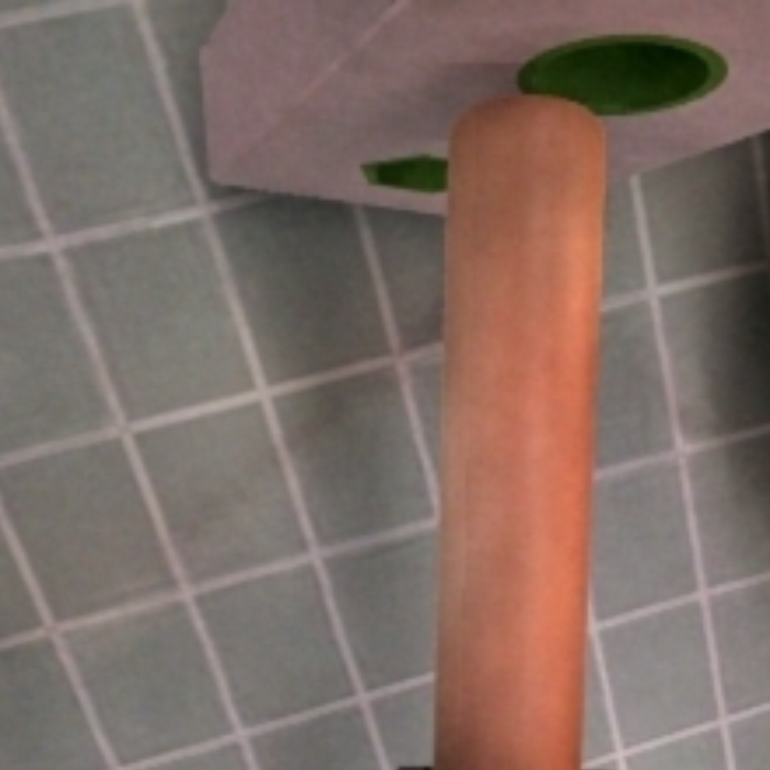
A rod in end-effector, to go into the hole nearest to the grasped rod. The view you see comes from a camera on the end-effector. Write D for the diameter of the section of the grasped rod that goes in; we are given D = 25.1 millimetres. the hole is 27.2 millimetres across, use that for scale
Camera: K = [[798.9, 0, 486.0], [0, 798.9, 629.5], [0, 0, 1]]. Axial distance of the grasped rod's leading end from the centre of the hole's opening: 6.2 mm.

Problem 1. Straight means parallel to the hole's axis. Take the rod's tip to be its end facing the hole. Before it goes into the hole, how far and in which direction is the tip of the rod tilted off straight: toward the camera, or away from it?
4° away from the camera
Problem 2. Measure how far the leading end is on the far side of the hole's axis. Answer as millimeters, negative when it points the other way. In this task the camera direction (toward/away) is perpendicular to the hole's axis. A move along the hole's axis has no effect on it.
-2.5
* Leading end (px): [527, 121]
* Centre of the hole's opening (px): [620, 79]
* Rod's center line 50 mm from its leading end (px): [517, 447]
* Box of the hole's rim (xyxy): [533, 42, 709, 110]
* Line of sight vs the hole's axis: 72°
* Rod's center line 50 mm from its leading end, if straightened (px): [520, 446]
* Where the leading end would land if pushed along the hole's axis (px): [528, 75]
